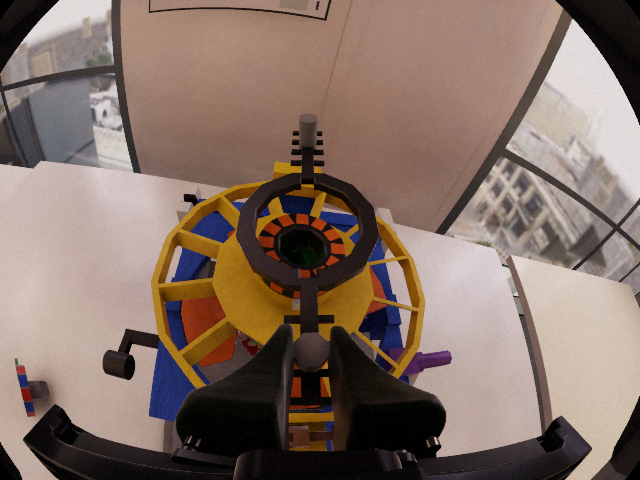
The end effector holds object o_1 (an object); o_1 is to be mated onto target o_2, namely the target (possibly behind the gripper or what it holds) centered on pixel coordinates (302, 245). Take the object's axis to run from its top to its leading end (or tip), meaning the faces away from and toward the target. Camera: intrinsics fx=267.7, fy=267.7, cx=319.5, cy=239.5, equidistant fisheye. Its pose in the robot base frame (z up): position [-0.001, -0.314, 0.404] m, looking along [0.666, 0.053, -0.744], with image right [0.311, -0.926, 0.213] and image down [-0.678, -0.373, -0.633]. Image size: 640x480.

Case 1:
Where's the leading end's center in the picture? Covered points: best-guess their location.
[307, 227]
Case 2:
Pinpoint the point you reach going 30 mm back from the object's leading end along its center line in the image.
[308, 195]
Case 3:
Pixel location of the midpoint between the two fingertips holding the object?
[310, 341]
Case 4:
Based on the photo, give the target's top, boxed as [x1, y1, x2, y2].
[258, 213, 345, 284]
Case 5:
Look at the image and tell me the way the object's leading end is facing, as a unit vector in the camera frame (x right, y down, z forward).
[-0.06, 0.55, 0.83]
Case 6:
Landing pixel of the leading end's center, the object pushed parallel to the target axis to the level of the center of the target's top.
[303, 245]
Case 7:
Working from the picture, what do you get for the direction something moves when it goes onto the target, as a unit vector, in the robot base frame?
[0.00, 0.00, -1.00]
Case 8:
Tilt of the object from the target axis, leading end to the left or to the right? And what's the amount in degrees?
Right, 8 degrees
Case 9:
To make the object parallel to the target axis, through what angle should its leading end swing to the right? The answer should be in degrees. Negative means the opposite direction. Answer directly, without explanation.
-8
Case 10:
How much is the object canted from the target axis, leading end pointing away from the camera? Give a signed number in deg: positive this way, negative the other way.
8
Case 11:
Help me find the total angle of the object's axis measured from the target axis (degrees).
11 degrees
